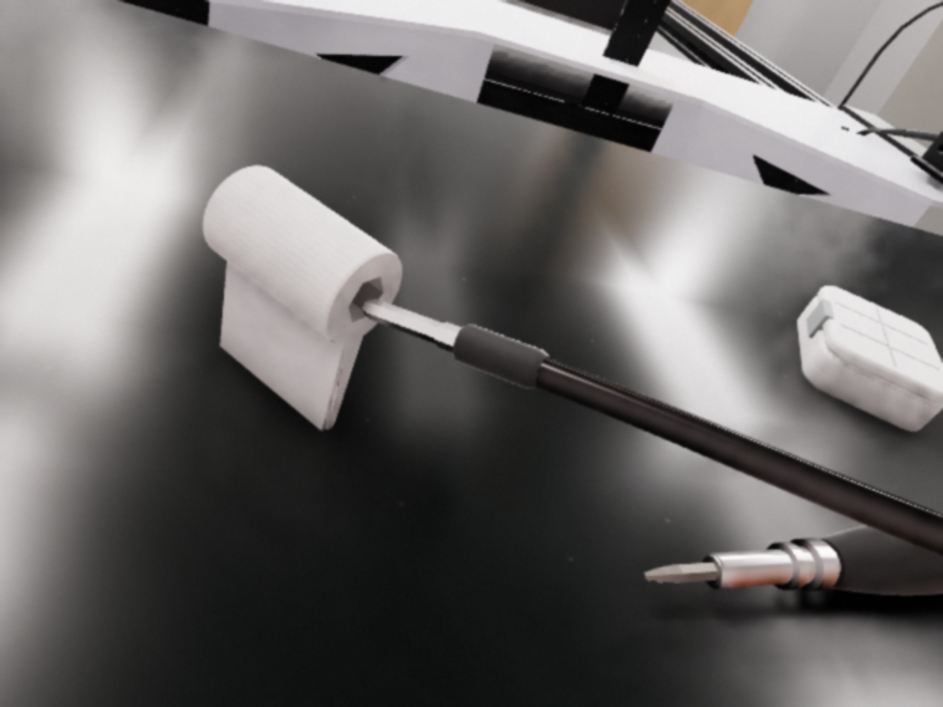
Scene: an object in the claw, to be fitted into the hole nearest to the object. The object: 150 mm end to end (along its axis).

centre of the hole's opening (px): [366, 299]
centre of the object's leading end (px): [366, 306]
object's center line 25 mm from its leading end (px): [484, 351]
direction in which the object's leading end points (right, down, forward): [-0.87, -0.33, 0.36]
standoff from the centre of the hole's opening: 2.3 mm
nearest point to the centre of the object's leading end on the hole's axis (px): [375, 305]
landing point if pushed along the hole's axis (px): [357, 300]
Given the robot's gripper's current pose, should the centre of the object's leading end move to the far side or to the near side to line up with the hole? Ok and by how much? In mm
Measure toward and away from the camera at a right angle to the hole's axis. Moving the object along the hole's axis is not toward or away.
2.6 mm to the far side
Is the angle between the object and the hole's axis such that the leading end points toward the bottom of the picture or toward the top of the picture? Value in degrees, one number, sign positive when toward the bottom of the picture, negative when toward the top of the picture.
13
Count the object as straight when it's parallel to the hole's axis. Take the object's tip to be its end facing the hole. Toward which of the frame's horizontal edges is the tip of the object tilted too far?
Toward the bottom edge
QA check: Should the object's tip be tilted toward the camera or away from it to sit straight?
The tip should be tilted 4° toward the camera.
